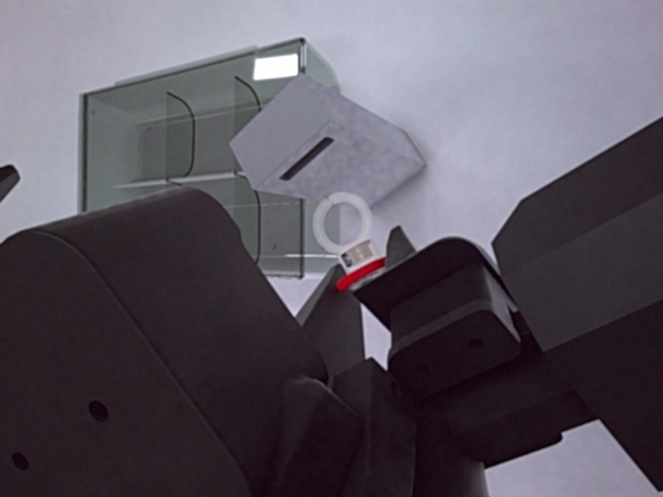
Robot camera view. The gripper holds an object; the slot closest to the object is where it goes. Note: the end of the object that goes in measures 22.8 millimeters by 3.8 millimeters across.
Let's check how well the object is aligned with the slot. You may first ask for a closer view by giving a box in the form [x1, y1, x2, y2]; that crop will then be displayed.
[230, 90, 480, 340]
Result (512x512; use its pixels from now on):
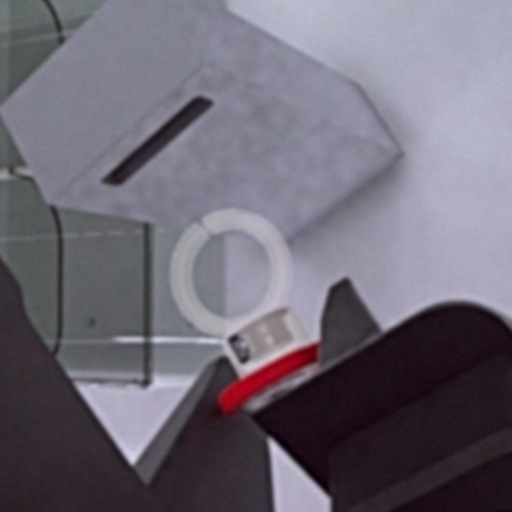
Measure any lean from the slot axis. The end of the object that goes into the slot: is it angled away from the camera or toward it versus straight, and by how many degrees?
Toward the camera, 5°
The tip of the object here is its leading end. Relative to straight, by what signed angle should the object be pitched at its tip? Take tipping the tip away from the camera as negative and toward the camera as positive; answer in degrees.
-5°
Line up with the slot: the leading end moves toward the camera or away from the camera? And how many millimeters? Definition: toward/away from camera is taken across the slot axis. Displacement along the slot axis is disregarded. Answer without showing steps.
0 mm
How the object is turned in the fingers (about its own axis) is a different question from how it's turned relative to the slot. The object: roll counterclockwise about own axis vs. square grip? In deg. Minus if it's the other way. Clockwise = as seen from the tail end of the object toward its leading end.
-5
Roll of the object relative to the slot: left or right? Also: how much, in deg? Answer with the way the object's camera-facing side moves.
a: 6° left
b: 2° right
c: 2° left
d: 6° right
d
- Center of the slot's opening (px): (156, 142)
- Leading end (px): (201, 220)
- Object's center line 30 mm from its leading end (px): (280, 364)
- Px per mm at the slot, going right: 5.4
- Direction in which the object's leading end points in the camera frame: [-0.47, -0.86, 0.20]
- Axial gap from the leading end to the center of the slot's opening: 18 mm
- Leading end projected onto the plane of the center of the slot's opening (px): (156, 142)
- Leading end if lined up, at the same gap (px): (201, 220)
